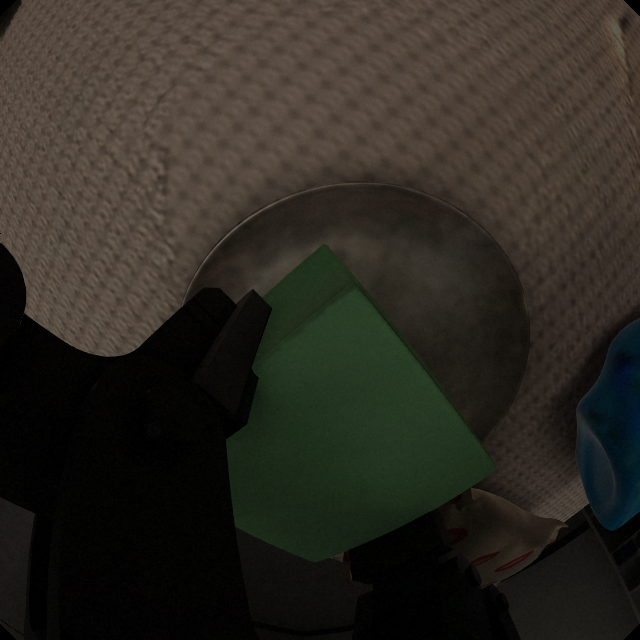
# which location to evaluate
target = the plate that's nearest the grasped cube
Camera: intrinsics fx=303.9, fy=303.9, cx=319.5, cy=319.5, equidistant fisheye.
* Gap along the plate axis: 7 mm

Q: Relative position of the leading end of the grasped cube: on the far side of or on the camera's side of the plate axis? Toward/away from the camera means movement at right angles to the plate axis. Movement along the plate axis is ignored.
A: Camera's side

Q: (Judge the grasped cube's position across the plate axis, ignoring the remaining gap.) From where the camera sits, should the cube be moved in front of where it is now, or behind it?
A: behind
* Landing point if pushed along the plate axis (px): (317, 345)
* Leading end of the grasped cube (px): (316, 356)
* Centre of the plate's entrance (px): (360, 389)
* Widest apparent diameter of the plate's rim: 351 px
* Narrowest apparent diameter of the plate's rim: 306 px
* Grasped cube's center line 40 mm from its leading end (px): (324, 451)
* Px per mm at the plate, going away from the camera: 2.3
